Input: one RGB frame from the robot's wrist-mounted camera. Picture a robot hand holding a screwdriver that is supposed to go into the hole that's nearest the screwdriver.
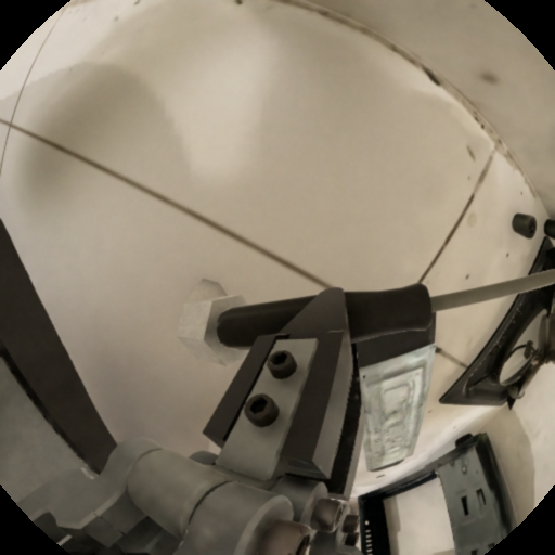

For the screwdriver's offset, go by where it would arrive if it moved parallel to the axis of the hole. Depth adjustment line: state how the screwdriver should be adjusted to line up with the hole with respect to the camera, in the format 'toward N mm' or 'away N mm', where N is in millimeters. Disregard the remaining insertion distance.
away 9 mm
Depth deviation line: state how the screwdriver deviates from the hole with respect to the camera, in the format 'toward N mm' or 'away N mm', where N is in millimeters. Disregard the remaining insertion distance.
toward 9 mm
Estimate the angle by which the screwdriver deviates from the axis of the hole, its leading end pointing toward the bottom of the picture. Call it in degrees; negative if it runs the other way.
4.8
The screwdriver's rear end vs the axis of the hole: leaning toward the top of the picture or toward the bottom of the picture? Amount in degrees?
4.8° up
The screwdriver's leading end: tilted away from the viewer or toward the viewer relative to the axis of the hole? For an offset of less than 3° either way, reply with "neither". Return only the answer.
Toward
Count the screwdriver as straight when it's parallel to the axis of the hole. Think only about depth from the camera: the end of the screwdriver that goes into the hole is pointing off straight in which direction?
Toward the camera
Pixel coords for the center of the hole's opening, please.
(233, 329)
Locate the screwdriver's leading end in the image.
(226, 329)
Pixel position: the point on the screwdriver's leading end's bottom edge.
(227, 348)
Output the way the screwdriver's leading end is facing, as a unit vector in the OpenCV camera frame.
[-0.89, 0.17, 0.42]
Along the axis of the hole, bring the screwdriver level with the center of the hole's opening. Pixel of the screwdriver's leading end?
(218, 328)
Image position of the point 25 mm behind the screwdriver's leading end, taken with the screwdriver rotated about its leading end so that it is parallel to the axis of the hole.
(268, 330)
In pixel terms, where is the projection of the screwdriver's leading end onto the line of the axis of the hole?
(241, 329)
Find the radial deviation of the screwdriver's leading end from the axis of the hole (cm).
0.9
